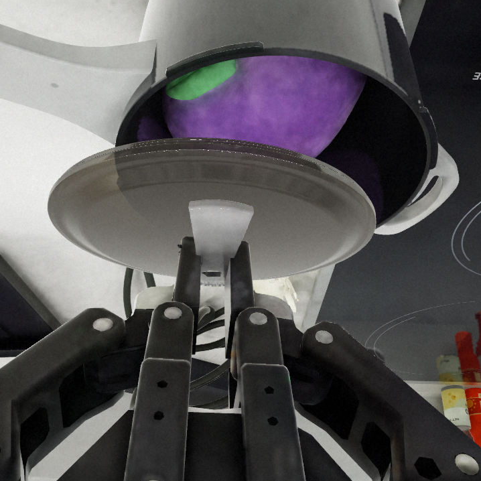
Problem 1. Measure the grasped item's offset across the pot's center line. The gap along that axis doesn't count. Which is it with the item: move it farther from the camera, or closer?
Move it closer to the camera, 4.8 mm.
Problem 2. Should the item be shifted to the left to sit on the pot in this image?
No
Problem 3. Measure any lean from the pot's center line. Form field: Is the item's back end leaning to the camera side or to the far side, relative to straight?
The back end leans 10° to the far side.
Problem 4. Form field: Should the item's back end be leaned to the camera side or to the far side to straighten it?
The back end should be leaned 10° to the camera side.
